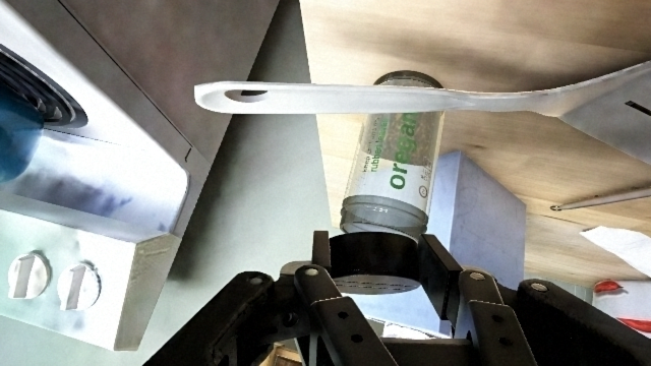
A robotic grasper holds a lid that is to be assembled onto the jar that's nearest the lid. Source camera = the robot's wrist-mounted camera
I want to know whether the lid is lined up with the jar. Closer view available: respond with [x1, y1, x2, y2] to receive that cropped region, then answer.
[250, 170, 410, 330]
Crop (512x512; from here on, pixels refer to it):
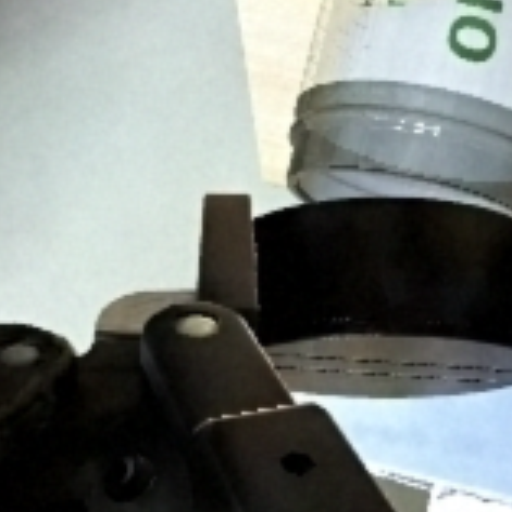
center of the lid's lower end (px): (379, 247)
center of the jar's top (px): (413, 213)
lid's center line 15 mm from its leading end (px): (382, 340)
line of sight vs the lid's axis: 73 degrees
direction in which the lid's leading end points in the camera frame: [0.02, -0.88, 0.47]
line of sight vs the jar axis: 76 degrees
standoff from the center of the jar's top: 7.6 mm
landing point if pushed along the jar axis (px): (388, 202)
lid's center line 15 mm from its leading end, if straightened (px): (359, 339)
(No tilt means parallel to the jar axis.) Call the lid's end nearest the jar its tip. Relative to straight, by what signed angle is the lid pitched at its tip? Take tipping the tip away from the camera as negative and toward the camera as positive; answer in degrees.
-5°
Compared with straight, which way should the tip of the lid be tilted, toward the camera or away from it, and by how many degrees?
Toward the camera, 5°
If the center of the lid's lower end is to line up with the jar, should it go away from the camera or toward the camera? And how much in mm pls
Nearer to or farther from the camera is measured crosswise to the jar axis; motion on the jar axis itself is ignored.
Hard to tell from this view: probably between 1.0 mm away and 11.0 mm away. I'd look again from closer, or from another side.
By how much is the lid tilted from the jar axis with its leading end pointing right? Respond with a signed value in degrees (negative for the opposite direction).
-13
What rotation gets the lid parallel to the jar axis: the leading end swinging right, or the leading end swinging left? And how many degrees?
right, 13 degrees
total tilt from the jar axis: 15 degrees
